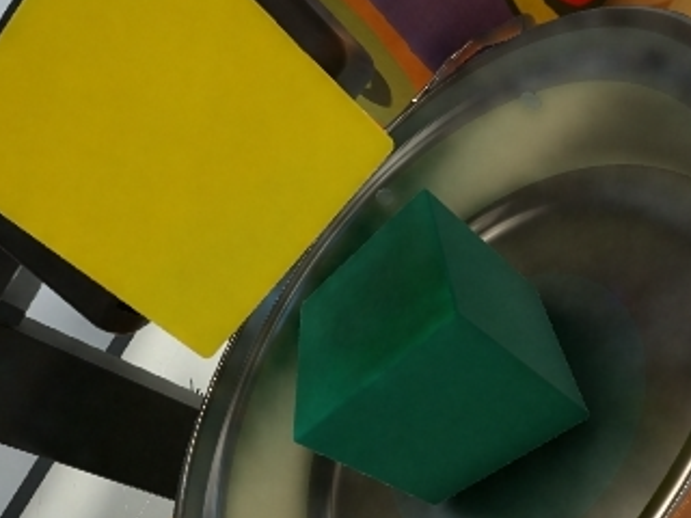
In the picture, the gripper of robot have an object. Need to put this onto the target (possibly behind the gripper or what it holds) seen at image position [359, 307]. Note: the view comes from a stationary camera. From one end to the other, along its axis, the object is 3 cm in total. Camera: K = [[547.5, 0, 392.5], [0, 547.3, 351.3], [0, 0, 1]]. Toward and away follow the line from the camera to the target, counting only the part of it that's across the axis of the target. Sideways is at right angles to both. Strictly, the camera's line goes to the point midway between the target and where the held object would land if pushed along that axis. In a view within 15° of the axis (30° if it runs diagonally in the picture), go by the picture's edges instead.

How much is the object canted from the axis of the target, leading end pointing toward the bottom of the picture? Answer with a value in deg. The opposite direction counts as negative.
6

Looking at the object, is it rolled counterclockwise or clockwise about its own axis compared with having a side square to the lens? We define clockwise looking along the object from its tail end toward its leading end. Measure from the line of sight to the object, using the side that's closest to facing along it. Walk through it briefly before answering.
Across its leading end, its midline runs from (229, 319) to (382, 141)
Square to the camera, that would run from (227, 324) to (379, 142)
So it's rolled about 9° clockwise
Answer: clockwise

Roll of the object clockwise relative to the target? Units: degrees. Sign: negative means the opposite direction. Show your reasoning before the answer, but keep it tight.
Across its leading end, its midline runs from (229, 319) to (382, 141)
Matched to the target, that would run from (237, 305) to (382, 147)
So it's rolled about 17° counterclockwise
Answer: -17

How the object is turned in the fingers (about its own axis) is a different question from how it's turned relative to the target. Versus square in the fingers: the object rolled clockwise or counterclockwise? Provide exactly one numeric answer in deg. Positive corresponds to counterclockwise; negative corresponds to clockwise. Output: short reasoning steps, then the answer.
Across its leading end, its midline runs from (229, 319) to (382, 141)
Square in the fingers, that would run from (233, 311) to (383, 143)
So it's rolled about 10° counterclockwise
Answer: 10

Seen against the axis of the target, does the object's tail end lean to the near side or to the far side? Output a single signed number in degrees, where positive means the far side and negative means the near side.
12

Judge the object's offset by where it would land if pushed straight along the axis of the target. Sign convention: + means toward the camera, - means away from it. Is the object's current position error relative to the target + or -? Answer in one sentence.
The error is +.

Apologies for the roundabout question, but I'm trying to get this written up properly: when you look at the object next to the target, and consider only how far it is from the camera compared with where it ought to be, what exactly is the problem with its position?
It's too close to the camera

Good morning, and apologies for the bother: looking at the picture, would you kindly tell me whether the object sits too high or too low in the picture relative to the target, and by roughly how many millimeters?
Too high, by 3.6 mm

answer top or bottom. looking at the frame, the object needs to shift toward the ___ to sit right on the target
bottom

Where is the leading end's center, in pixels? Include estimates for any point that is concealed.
(302, 234)

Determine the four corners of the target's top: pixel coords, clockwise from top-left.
(298, 304), (423, 183), (457, 313), (289, 444)

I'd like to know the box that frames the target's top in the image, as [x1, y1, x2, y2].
[289, 183, 457, 444]

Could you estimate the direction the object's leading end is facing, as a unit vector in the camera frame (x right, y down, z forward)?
[0.72, 0.60, 0.34]

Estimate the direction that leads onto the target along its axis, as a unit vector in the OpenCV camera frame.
[0.71, 0.46, 0.53]

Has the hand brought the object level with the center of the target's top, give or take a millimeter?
no

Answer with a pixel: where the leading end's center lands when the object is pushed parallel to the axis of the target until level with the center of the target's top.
(383, 291)

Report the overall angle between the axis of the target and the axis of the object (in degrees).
14°
